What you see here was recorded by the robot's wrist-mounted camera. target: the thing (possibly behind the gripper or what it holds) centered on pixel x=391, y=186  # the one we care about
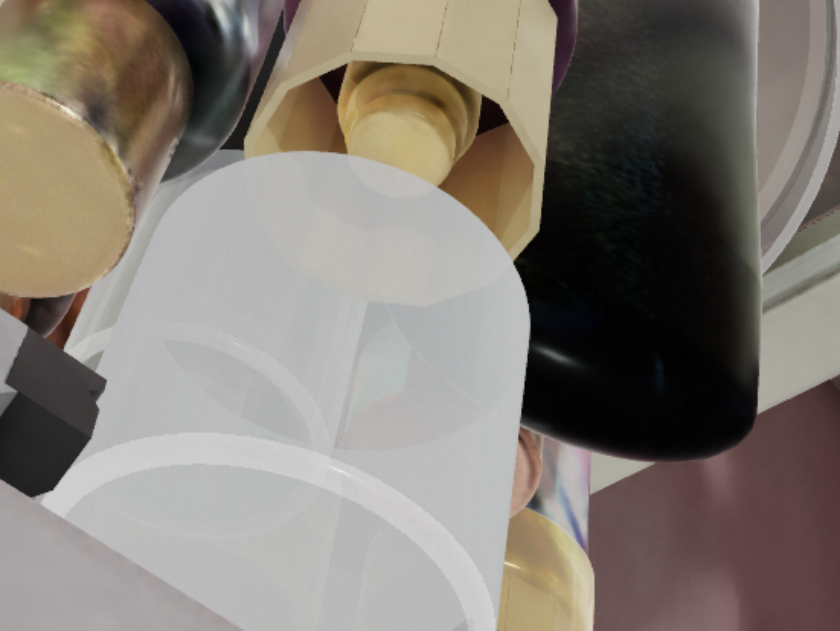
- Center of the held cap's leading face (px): (333, 311)
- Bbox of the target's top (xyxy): [245, 52, 544, 305]
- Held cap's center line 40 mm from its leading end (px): (262, 564)
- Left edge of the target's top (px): (243, 149)
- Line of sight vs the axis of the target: 34.3 deg
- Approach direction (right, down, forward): [0.18, -0.59, 0.79]
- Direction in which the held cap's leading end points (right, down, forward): [0.20, -0.62, 0.76]
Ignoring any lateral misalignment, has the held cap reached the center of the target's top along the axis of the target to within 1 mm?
No
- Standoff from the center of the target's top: 29.1 mm
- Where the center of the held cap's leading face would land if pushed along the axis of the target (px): (366, 184)
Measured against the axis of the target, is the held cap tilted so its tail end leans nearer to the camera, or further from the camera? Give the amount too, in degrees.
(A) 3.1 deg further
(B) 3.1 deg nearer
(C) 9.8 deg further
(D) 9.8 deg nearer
A
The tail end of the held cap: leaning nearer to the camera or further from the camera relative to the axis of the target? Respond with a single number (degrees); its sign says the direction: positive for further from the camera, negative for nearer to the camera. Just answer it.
3.1
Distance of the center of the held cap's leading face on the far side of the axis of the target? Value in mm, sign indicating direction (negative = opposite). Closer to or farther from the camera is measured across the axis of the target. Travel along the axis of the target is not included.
0.7
